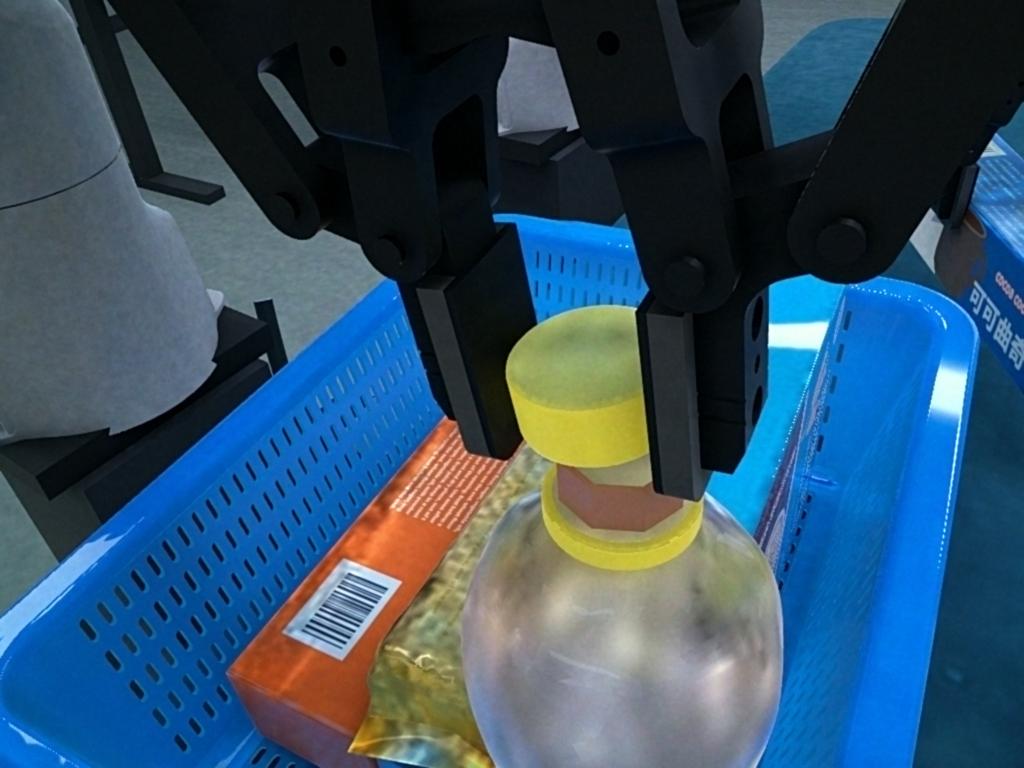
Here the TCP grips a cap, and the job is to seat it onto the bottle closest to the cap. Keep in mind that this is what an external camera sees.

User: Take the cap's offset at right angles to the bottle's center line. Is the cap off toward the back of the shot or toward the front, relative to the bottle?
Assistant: Toward the back
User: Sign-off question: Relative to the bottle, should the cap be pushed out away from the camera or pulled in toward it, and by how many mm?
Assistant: In toward the camera, 2 mm
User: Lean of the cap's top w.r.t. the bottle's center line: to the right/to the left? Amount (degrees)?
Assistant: Left, 8°
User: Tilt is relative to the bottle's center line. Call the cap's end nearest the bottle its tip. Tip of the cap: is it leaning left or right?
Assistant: Right.
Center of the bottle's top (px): (622, 445)
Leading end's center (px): (601, 413)
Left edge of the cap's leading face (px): (520, 421)
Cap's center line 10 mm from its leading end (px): (593, 368)
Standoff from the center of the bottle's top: 6 mm
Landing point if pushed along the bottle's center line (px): (602, 437)
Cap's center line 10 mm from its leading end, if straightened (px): (601, 368)
